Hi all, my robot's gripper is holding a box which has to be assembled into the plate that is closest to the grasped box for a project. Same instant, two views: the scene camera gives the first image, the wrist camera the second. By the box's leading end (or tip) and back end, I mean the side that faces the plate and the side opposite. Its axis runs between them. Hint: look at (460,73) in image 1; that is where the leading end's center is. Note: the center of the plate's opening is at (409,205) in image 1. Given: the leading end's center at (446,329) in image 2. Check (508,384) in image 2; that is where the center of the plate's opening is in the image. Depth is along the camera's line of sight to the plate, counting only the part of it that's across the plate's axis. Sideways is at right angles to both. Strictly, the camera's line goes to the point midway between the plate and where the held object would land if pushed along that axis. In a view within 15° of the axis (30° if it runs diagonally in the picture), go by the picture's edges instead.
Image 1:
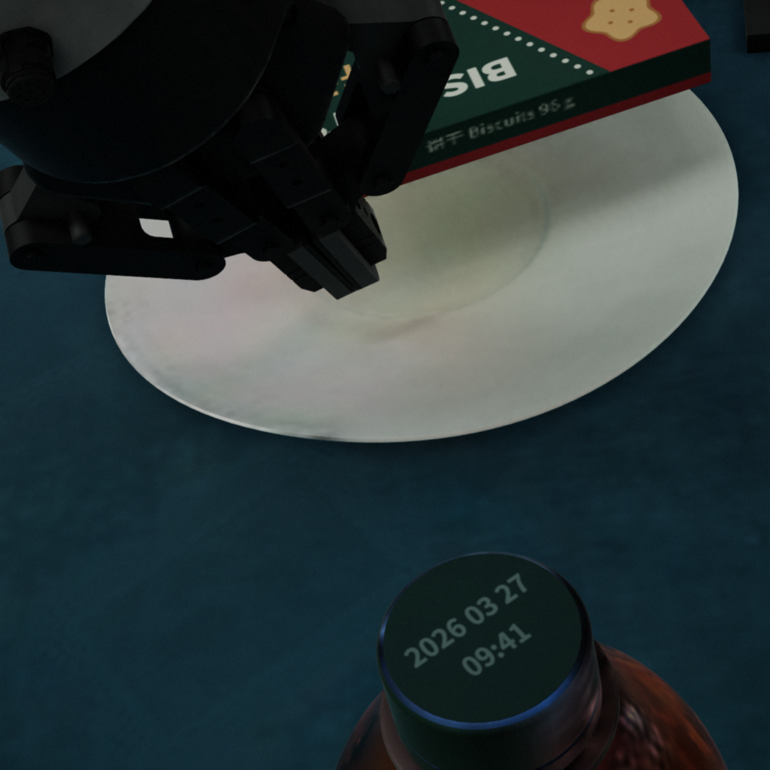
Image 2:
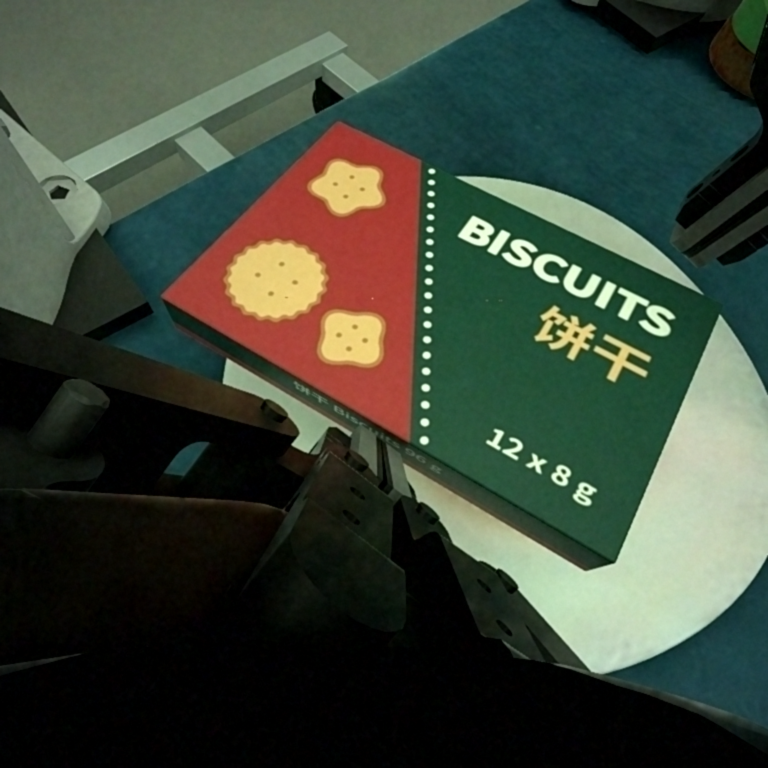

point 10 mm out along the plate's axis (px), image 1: (404,182)
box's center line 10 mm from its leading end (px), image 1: (456,48)
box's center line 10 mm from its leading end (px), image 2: (452,312)
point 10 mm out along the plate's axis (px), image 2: (517,373)
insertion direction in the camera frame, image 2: [-0.09, 0.42, 0.90]
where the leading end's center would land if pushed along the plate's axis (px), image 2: (428,377)
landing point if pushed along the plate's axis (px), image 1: (474,156)

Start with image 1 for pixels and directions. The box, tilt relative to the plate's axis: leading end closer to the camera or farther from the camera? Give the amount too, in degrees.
1° farther

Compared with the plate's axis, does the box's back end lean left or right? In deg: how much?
0°

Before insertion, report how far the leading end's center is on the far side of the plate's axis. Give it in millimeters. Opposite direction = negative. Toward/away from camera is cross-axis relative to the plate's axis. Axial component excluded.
+19.0

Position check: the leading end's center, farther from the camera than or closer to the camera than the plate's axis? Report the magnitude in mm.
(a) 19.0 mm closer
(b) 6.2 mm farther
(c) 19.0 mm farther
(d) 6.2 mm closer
c

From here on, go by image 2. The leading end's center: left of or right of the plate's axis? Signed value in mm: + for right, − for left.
-28.4
